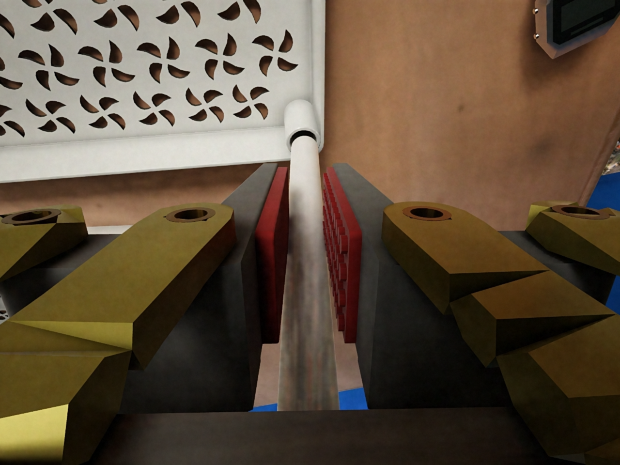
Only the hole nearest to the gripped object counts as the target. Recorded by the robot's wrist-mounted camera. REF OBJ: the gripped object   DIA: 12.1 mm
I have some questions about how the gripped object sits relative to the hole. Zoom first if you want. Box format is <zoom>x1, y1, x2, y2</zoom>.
<zoom>230, 100, 350, 220</zoom>
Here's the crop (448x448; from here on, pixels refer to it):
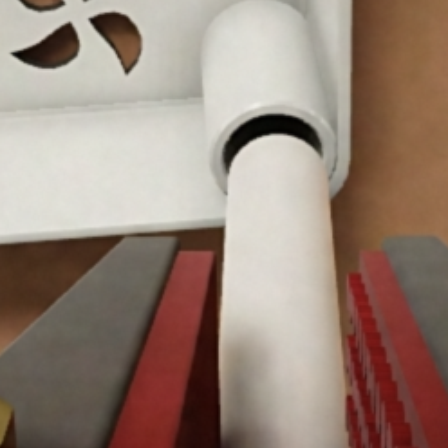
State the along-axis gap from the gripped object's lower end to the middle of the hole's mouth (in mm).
3.8 mm
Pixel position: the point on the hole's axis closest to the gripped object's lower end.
(276,177)
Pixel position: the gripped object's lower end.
(277,180)
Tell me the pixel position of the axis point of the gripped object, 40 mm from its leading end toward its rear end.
(280,358)
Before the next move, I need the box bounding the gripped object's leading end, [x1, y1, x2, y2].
[228, 133, 327, 225]
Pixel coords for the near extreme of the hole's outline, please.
(267,116)
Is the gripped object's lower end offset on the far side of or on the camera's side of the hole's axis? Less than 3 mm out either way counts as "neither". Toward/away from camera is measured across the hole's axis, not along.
neither
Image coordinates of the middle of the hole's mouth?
(273,159)
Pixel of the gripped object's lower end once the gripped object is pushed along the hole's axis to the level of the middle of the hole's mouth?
(275,162)
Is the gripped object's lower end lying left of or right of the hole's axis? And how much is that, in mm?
right, 0.1 mm
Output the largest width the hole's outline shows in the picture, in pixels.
99 px
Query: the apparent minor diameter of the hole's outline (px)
83 px
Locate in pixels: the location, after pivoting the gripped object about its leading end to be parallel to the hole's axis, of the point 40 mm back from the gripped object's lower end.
(311,414)
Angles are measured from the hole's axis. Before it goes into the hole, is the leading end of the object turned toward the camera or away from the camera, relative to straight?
away
